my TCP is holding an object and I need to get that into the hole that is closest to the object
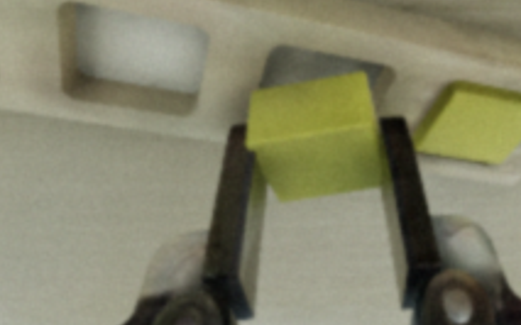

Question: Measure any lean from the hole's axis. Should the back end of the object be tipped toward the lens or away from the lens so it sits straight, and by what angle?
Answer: Toward the lens, 3°
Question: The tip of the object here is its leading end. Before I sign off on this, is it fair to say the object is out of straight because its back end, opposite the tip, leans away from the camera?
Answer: Yes
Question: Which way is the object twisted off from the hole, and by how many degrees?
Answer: Counterclockwise, 29°
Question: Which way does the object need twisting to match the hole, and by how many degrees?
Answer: Clockwise, 29°
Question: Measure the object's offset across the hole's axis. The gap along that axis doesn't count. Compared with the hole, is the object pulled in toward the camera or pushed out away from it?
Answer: Pushed out
